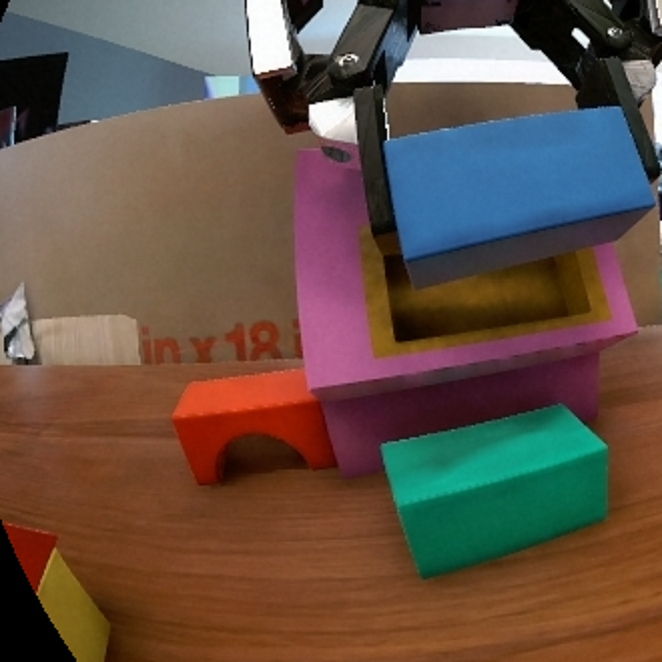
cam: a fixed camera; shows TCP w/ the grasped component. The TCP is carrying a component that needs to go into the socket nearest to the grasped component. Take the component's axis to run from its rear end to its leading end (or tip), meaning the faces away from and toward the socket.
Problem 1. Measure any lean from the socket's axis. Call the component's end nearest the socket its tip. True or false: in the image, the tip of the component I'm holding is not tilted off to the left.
True
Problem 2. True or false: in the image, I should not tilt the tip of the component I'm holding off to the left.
False
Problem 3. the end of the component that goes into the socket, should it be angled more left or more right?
left
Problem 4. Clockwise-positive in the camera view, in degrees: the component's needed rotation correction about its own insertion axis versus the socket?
5°
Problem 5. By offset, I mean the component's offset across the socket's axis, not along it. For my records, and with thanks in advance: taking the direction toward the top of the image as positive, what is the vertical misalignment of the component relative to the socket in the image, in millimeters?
+10 mm
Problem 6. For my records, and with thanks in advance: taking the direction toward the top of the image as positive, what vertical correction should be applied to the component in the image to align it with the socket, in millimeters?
-10 mm
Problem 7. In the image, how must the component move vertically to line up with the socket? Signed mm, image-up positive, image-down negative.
-10 mm
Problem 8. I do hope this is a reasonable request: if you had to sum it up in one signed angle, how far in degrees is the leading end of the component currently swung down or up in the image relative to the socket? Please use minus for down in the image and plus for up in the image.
+8°
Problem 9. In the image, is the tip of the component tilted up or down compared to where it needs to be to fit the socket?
up
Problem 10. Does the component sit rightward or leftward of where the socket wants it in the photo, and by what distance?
Leftward, 1 mm
